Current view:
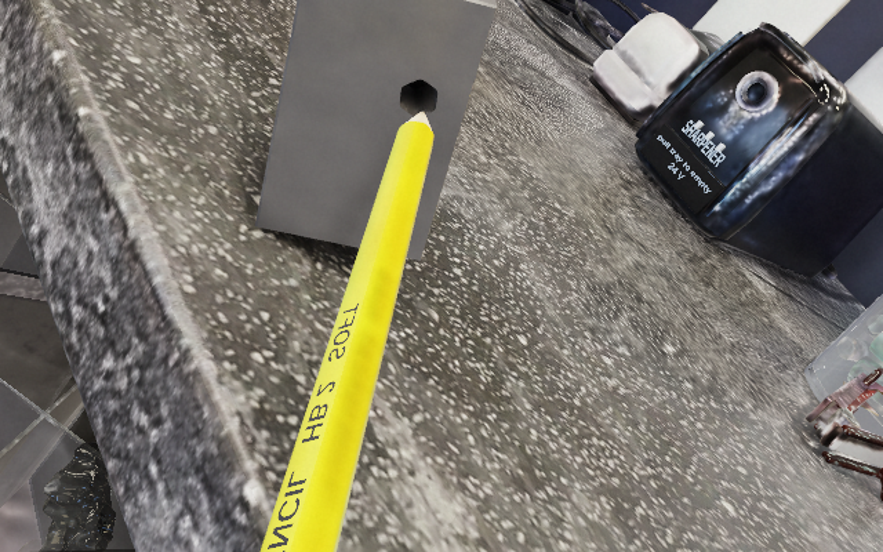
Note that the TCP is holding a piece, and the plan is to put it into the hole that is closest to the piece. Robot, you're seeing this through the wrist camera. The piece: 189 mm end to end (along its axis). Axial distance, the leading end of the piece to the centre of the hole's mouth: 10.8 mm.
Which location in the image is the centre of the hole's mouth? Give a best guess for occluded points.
[418, 98]

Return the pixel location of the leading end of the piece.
[423, 111]

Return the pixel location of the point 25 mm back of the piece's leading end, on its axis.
[408, 161]

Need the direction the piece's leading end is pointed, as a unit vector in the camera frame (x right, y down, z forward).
[0.08, -0.51, 0.86]

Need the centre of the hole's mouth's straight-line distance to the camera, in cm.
20.4 cm

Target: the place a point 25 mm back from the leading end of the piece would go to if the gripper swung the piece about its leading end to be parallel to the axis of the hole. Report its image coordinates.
[426, 166]

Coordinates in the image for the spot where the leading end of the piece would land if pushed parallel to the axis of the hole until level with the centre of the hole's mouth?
[421, 91]

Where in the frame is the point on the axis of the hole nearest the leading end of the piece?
[419, 118]

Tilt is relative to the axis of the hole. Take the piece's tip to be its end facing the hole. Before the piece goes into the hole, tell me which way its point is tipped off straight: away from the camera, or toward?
Away

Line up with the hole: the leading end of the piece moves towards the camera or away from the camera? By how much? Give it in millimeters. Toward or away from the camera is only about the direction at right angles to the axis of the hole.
2 mm away

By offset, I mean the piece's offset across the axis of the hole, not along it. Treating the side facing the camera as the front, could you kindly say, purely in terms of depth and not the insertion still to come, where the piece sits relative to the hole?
In front of it

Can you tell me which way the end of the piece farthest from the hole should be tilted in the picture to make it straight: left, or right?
Right
